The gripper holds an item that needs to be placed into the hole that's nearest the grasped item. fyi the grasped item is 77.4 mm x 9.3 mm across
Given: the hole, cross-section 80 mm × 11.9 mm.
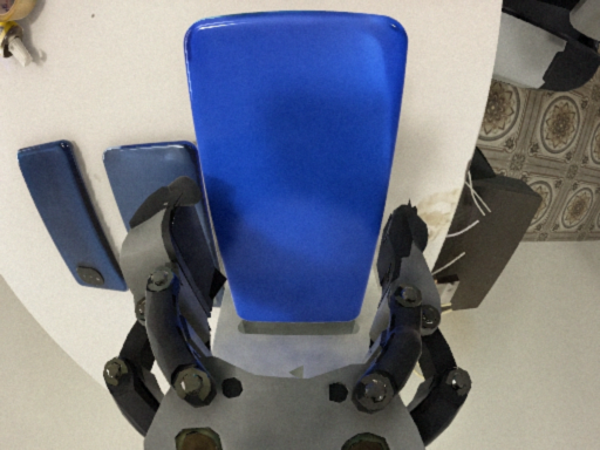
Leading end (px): (298, 319)
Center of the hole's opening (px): (298, 327)
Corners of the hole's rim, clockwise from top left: (239, 318), (358, 319), (360, 333), (237, 333)
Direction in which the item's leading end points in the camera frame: [0.00, 0.79, 0.62]
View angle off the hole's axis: 33°
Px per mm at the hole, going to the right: 1.5
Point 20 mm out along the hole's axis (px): (298, 309)
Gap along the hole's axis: 0.70 cm
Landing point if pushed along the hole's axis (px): (298, 325)
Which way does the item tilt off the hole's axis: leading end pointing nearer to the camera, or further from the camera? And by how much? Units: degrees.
Further, 1°
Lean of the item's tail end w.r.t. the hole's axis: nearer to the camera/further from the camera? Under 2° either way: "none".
none
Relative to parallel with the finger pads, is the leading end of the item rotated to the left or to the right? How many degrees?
Right, 1°
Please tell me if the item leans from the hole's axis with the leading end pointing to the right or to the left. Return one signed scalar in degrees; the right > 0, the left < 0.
1
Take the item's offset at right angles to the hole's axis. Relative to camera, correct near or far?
Near
